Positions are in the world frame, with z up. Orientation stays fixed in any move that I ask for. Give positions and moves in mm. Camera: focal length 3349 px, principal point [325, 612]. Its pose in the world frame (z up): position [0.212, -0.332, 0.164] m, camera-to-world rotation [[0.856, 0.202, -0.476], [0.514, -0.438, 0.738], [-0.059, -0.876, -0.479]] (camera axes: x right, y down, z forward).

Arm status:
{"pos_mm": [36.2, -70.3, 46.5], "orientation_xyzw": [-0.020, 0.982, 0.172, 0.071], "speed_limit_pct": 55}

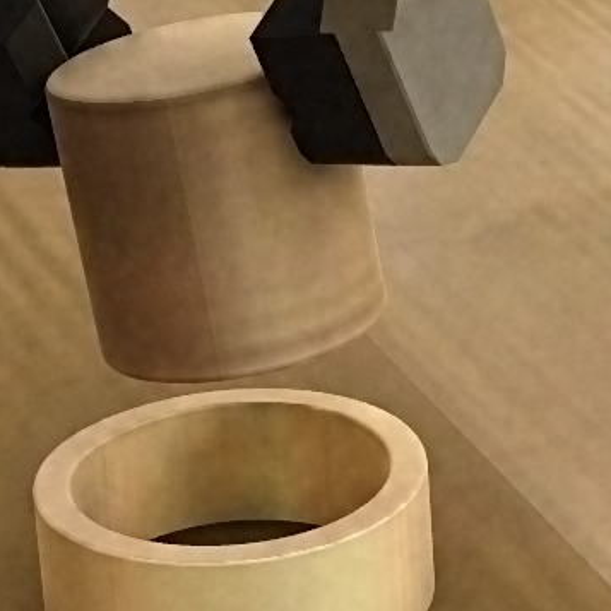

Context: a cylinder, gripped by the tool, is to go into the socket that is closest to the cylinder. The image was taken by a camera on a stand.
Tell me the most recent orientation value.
[-0.020, 0.982, 0.172, 0.071]
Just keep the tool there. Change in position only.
[0.0, 0.0, 0.0]
